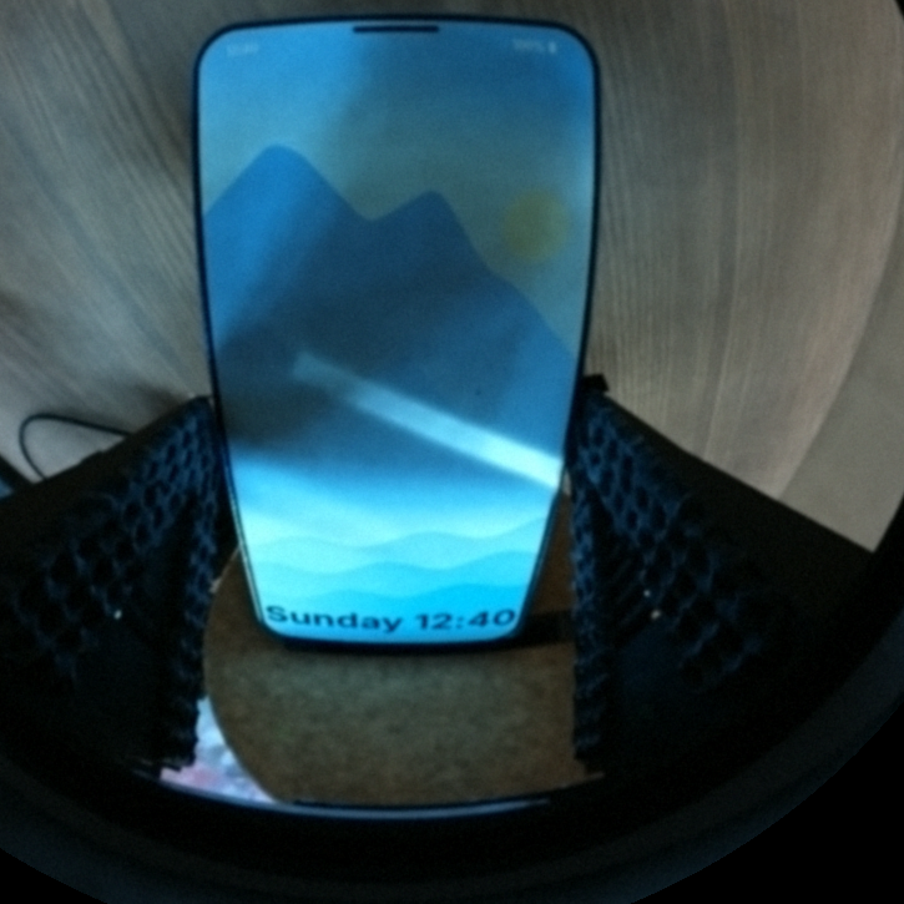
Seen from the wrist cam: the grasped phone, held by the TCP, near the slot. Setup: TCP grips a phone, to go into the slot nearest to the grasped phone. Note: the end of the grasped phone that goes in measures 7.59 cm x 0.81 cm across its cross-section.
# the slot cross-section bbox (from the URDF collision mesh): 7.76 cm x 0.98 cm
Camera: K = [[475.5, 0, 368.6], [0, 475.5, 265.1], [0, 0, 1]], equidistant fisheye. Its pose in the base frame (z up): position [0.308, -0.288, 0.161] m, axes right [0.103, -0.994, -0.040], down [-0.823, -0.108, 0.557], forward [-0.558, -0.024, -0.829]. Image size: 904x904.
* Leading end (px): [389, 635]
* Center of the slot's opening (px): [437, 639]
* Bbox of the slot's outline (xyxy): [308, 613, 560, 649]
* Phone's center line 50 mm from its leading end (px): [393, 522]
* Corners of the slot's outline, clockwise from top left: [311, 621], [556, 613], [560, 640], [308, 649]
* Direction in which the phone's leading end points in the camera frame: [0.01, 0.98, 0.21]
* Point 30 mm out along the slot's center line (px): [448, 617]
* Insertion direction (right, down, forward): [0.02, 0.83, 0.56]
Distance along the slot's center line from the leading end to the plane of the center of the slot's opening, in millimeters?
Can't tell exactly from nearly end-on: about 0 to 11 mm. A look from the side would help.
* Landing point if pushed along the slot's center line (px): [389, 637]
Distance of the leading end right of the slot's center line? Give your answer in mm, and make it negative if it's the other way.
-14.4
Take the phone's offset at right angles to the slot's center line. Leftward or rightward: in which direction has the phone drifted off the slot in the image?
Leftward
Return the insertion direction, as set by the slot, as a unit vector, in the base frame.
[-0.99, -0.13, 0.00]
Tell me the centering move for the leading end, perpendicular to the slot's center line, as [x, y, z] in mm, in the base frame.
[1.8, -14.3, 0.6]
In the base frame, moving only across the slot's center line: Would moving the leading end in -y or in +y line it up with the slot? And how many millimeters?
-y, 14.3 mm
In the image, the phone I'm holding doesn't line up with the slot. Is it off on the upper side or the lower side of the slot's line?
upper
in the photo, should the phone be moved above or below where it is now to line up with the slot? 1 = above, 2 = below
2
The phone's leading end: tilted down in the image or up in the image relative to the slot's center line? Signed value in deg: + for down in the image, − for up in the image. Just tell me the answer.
22
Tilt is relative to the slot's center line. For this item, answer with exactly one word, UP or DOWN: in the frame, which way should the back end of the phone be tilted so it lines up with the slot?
DOWN
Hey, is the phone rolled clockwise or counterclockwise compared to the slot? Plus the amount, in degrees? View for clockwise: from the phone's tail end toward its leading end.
Clockwise, 1°
